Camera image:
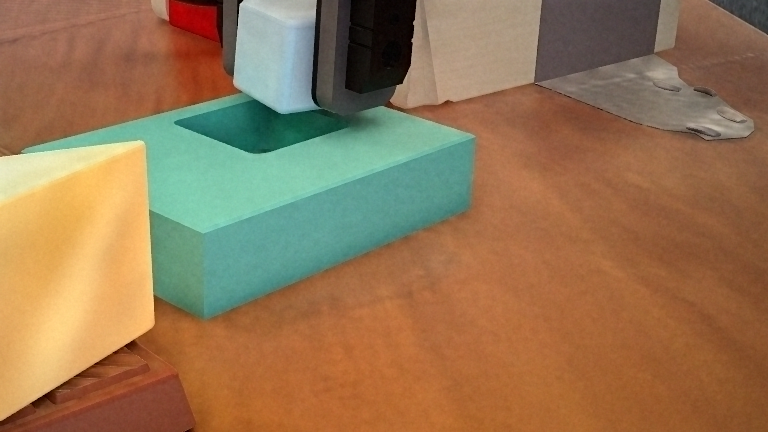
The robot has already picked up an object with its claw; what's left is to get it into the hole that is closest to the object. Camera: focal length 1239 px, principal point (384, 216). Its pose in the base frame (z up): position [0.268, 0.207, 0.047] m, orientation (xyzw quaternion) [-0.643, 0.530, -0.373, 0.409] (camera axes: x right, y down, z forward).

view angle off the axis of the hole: 71°
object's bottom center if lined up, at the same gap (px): (262, 106)

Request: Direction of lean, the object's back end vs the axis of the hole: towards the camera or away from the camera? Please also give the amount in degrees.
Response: 0°

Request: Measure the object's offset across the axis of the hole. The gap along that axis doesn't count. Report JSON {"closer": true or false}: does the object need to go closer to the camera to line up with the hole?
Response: {"closer": true}

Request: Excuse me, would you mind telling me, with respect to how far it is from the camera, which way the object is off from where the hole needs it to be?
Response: Too far from the camera

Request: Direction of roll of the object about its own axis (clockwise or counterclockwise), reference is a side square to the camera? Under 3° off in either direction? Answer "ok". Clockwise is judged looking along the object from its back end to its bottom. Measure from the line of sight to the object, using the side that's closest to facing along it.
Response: counterclockwise
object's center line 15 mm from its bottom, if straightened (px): (304, 34)
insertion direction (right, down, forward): [-0.05, 0.92, 0.39]
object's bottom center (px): (302, 95)
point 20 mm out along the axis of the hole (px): (262, 40)

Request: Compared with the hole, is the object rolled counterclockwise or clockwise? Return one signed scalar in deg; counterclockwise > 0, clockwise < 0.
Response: -14

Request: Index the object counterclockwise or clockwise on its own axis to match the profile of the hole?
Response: counterclockwise

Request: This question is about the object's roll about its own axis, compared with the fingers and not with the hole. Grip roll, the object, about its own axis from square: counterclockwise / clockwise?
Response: clockwise

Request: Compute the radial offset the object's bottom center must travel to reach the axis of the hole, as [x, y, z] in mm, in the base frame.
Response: [-11.1, 7.1, 0.0]

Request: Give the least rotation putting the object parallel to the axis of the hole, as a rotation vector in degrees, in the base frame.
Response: [-1, 0, 0]

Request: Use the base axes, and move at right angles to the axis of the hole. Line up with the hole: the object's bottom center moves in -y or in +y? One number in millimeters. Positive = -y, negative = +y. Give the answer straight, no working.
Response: -7

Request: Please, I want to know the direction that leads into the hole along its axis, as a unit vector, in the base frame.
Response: [0.00, 0.00, -1.00]

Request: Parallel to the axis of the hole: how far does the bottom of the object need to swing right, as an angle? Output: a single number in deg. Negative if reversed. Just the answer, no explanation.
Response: +1
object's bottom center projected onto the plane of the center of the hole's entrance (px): (302, 112)
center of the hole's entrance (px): (262, 124)
